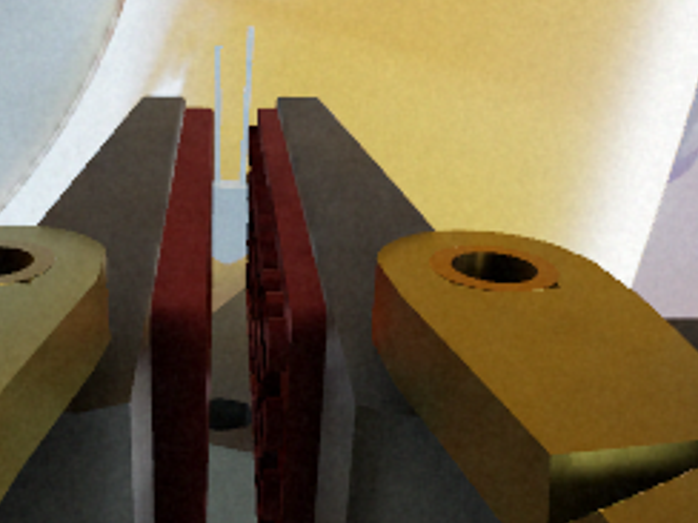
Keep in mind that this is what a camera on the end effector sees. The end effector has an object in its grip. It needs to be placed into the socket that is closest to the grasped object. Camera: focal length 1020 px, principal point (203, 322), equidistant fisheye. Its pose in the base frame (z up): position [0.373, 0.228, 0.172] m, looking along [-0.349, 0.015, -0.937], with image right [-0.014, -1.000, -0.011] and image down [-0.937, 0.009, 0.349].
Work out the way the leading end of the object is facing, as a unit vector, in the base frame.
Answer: [-1.00, 0.05, 0.07]

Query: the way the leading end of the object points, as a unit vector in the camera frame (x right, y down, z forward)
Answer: [-0.04, 0.96, 0.28]

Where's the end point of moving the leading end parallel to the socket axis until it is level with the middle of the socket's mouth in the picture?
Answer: (222, 437)

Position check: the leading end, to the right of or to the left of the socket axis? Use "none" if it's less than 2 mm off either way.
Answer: none

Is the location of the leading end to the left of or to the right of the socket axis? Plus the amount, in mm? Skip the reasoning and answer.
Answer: 0.4 mm right

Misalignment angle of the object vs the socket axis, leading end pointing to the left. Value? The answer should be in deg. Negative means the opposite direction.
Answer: 1

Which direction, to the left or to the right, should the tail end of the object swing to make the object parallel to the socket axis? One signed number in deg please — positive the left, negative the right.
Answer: 1

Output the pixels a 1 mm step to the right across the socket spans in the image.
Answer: 8.3

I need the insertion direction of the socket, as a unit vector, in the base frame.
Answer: [-1.00, 0.03, 0.00]

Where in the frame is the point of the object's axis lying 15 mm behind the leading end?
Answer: (232, 123)

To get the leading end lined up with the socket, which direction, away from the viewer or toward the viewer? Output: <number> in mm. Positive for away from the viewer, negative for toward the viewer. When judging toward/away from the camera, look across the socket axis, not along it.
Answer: 6.4

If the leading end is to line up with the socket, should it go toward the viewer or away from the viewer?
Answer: Away

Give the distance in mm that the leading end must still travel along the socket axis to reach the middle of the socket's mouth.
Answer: 21.1 mm

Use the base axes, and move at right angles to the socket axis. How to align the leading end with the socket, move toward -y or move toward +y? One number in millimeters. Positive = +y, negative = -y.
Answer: 0.3

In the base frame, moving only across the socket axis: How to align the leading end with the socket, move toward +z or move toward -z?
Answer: -z

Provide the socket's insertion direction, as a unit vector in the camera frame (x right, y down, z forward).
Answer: [-0.02, 0.94, 0.35]

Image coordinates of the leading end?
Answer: (226, 262)

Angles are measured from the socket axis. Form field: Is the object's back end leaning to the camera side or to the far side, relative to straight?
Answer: The back end leans 4° to the far side.

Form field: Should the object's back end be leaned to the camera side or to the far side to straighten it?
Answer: The back end should be leaned 4° to the camera side.

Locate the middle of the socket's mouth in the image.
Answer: (219, 414)
